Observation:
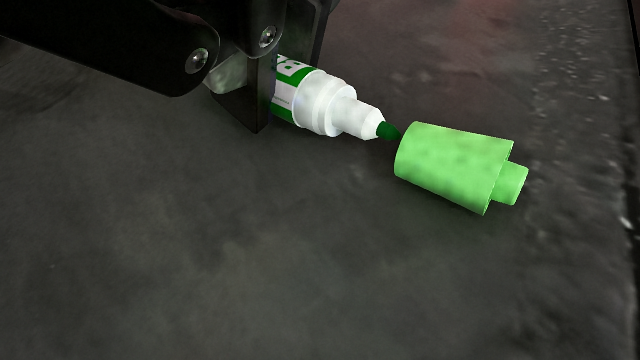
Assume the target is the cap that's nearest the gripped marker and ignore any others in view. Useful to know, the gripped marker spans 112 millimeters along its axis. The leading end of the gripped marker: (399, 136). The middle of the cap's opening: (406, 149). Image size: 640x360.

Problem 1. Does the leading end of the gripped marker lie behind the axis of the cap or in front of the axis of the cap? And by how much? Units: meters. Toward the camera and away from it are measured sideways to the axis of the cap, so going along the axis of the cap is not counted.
0.0025 m in front
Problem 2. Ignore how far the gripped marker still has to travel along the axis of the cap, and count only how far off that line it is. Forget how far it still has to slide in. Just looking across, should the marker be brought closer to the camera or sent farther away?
farther away
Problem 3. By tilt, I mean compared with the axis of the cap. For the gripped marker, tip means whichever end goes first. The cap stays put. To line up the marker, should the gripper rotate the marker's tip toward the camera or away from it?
Rotate the tip 3° away from the camera.
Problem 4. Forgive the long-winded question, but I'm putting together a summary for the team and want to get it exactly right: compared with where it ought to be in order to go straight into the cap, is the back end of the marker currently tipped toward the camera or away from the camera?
Away
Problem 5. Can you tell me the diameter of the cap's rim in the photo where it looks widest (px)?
52
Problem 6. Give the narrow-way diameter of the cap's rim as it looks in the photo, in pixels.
14
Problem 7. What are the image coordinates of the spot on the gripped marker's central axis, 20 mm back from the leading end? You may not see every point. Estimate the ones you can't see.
(338, 110)
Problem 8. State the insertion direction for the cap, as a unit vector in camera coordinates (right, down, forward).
[0.82, 0.35, -0.45]
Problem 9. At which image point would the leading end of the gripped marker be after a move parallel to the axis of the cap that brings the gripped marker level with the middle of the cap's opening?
(407, 139)
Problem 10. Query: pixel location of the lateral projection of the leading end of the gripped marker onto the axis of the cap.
(399, 146)
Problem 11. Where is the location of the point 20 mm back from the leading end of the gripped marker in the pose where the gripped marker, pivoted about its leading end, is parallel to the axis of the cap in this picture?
(335, 115)
